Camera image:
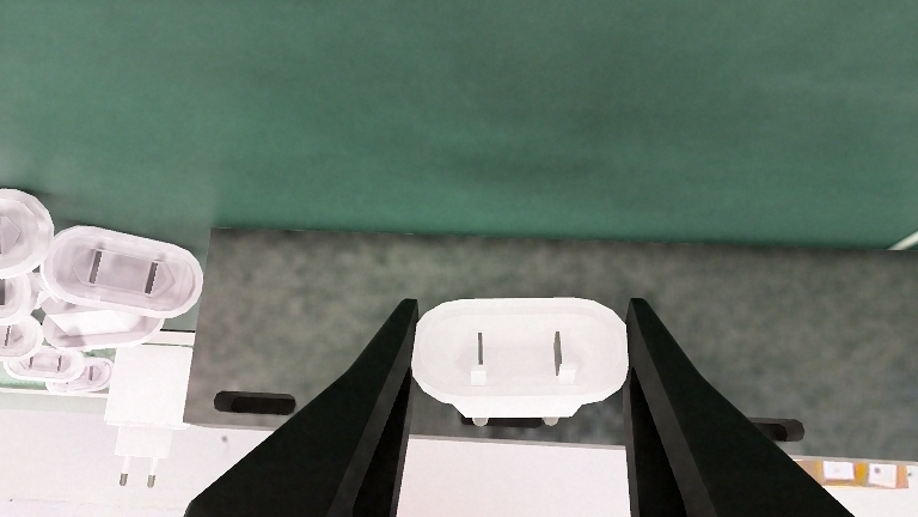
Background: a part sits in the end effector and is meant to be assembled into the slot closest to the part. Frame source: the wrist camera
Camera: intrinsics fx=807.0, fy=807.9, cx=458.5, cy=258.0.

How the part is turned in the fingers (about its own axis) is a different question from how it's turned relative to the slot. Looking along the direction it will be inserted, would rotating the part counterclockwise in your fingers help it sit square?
No
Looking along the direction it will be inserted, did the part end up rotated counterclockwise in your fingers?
Yes
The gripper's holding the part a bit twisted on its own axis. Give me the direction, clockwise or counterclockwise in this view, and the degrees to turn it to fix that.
Clockwise, 4.5°
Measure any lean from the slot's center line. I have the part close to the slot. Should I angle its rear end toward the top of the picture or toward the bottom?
Bottom
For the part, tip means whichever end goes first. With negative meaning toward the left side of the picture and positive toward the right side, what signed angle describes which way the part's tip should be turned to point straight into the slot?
+2.1°
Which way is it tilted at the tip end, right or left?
left
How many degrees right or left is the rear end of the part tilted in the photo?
2.1° right.
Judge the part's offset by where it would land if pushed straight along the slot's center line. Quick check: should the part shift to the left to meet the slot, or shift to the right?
It should shift to the left.
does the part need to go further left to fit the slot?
yes
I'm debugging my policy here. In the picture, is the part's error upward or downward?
Downward
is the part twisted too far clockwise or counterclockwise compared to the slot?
counterclockwise
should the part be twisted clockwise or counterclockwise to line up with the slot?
clockwise
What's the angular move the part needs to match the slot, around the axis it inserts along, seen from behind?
4.2 degrees clockwise
